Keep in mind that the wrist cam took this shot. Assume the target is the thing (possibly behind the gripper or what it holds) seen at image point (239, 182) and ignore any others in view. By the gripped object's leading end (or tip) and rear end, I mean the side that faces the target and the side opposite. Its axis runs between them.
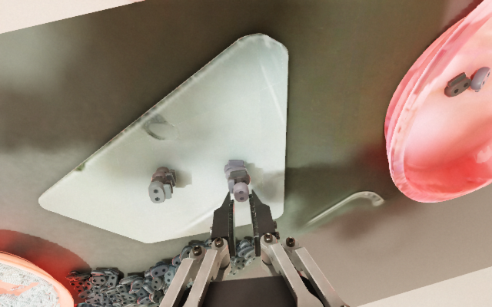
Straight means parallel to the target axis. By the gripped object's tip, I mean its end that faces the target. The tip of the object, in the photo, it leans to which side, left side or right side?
right

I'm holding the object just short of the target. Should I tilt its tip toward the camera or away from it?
Away from the camera.

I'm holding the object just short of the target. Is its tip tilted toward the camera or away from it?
Toward the camera.
